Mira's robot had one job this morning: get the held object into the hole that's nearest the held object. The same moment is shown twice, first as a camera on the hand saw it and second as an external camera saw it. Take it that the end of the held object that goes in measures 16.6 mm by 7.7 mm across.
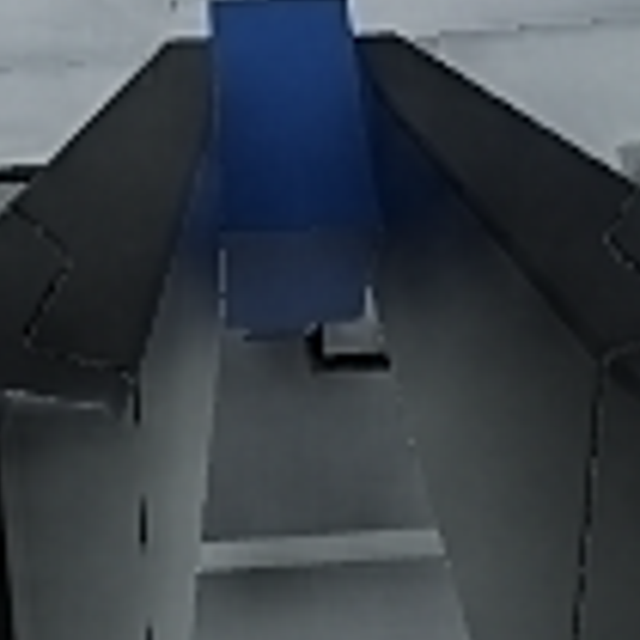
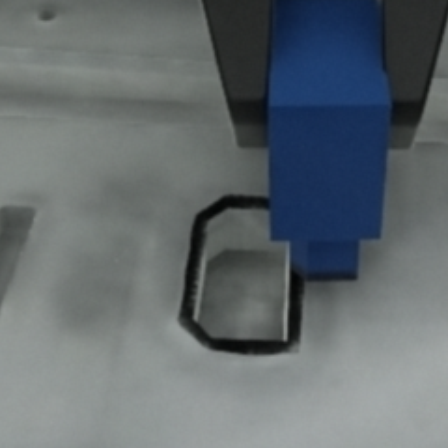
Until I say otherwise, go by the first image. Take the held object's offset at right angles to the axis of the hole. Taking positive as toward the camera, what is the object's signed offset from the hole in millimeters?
+3 mm
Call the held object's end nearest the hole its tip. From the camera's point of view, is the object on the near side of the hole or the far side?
The near side.
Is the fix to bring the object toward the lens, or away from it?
Away from the lens, 3 mm.
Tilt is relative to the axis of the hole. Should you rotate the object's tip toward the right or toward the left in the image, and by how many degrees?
Toward the right, 5°
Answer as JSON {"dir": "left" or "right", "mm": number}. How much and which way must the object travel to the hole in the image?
{"dir": "right", "mm": 9}
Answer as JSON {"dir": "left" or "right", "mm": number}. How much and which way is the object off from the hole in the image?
{"dir": "left", "mm": 9}
